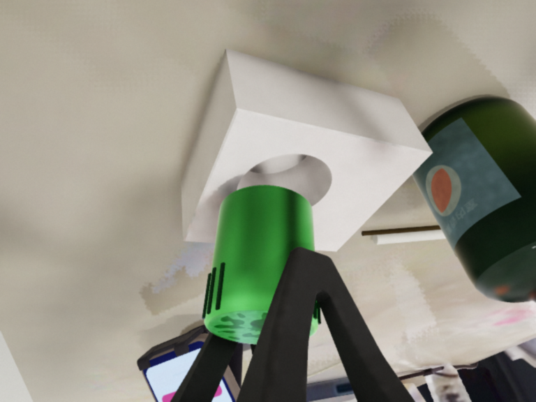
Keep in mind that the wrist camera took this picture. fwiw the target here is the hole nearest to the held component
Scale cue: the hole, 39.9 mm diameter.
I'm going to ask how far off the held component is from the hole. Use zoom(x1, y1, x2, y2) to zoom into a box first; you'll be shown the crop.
zoom(120, 90, 380, 350)
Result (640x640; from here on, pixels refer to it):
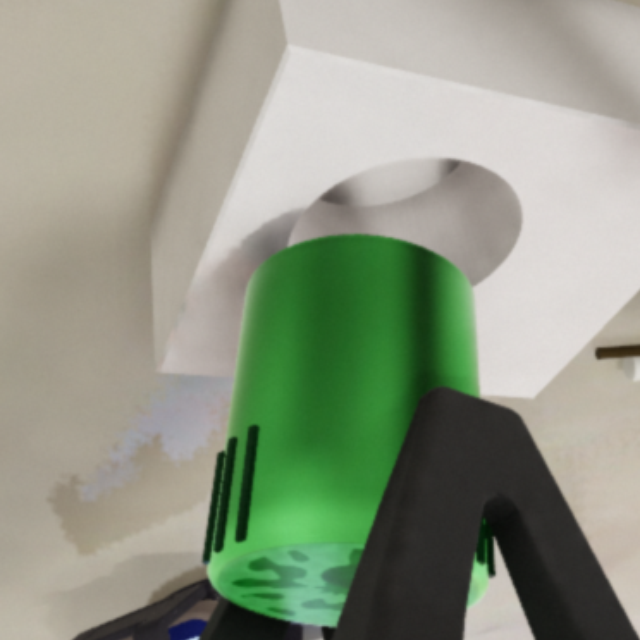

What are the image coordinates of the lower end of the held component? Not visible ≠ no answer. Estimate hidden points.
[360, 304]

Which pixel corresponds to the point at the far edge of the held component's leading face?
[376, 364]

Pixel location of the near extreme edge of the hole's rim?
[390, 162]

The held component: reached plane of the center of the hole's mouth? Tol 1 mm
No

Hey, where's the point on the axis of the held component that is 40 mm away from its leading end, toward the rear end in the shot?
[349, 550]

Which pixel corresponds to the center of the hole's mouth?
[406, 243]

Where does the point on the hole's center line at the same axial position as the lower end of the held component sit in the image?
[419, 294]

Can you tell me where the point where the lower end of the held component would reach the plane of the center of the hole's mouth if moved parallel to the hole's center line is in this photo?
[349, 253]

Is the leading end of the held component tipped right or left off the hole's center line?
Right

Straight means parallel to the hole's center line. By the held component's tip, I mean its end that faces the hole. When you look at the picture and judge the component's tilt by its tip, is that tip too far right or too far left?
The tip is too far right.

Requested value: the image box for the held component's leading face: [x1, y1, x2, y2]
[246, 231, 475, 364]

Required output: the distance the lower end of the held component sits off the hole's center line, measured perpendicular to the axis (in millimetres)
9.6 mm
